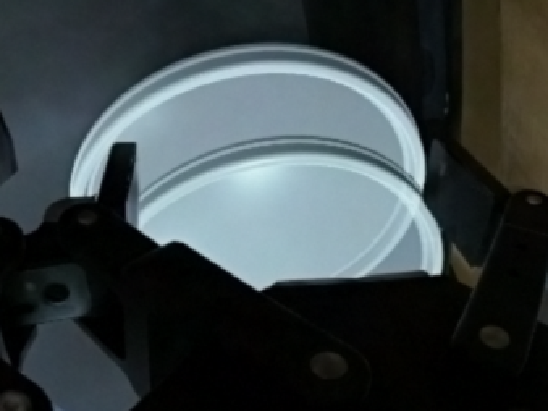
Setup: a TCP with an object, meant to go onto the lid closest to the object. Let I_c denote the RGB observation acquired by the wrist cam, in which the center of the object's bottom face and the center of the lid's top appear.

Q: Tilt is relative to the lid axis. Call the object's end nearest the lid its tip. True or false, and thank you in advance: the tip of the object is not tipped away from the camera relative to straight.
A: False

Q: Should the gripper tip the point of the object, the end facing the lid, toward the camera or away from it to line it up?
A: Toward the camera

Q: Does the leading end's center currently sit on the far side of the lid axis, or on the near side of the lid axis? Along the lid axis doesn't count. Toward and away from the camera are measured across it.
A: far side

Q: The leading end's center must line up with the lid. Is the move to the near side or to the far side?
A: near side
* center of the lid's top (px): (255, 221)
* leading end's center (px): (273, 291)
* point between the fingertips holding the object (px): (282, 150)
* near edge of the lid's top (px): (219, 66)
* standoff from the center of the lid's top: 11 mm
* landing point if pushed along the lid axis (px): (267, 265)
